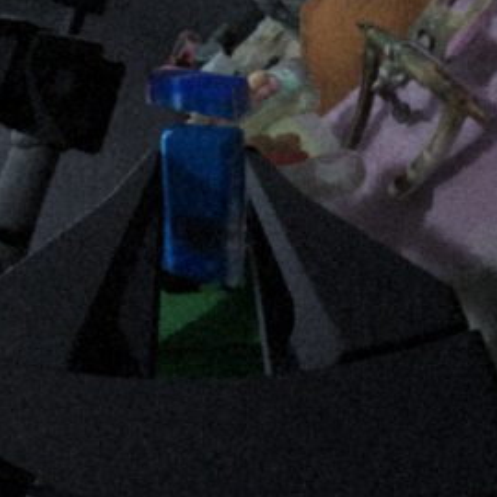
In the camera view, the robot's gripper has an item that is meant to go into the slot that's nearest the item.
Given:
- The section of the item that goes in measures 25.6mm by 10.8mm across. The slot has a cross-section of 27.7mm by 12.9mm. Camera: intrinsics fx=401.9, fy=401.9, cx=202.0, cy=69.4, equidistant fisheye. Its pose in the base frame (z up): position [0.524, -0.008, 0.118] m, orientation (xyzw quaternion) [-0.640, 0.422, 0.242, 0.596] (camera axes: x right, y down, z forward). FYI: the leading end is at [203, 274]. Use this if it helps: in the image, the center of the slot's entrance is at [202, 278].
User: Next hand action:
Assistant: Roll the item 27 degrees counterclockwise, as seen from its back end. Then guide it straight in.
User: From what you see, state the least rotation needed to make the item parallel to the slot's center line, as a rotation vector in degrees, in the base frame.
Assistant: [1, 0, -1]
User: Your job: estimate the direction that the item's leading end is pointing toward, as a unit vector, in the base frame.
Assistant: [-0.77, 0.31, -0.56]
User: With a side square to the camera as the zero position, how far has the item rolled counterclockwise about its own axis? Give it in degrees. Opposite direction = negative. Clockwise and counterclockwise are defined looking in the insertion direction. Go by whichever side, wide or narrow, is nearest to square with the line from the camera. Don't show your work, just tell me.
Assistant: -17
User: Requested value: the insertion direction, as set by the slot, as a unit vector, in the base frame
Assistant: [-0.76, 0.34, -0.55]
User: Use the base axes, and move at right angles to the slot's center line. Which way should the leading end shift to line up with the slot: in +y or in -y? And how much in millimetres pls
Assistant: 0.1 mm +y
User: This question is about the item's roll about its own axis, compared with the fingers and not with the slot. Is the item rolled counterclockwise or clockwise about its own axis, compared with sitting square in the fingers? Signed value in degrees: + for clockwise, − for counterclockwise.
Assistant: +19
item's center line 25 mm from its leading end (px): [205, 213]
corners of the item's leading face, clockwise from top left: [173, 257], [243, 273], [236, 292], [162, 273]
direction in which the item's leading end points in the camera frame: [-0.03, 0.97, 0.25]
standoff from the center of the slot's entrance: 2.2 mm
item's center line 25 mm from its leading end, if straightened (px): [206, 214]
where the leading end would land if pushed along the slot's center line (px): [203, 278]
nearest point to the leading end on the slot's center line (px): [203, 273]
